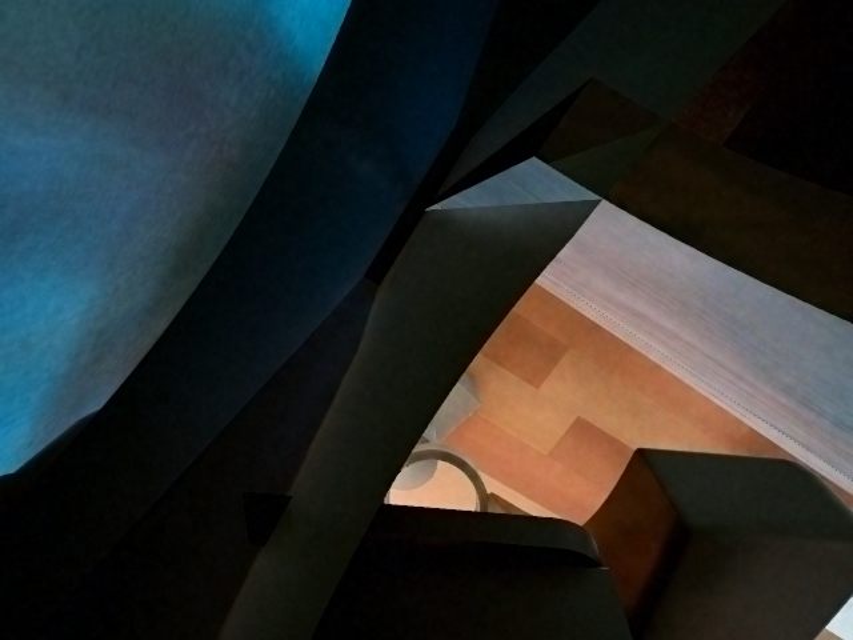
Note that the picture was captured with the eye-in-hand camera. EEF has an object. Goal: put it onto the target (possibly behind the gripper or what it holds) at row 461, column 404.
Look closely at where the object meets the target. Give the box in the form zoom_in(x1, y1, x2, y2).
zoom_in(330, 360, 570, 600)
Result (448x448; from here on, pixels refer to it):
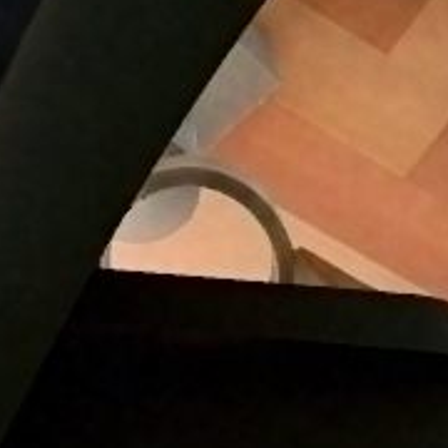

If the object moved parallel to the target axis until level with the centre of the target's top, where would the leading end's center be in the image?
[187, 199]

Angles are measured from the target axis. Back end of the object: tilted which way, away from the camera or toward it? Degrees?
Toward the camera, 22°

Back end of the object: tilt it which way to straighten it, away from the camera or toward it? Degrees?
Away from the camera, 22°

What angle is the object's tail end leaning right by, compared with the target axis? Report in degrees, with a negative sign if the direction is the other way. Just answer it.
-3

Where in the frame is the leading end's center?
[190, 255]

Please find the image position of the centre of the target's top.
[137, 190]

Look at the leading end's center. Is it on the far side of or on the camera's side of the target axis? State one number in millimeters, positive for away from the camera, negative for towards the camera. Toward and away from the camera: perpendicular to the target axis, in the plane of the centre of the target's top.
2.8

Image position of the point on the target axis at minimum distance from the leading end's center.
[135, 245]

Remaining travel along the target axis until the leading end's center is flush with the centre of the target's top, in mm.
19.4 mm

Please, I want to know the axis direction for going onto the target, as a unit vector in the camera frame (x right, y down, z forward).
[-0.03, -0.25, 0.97]
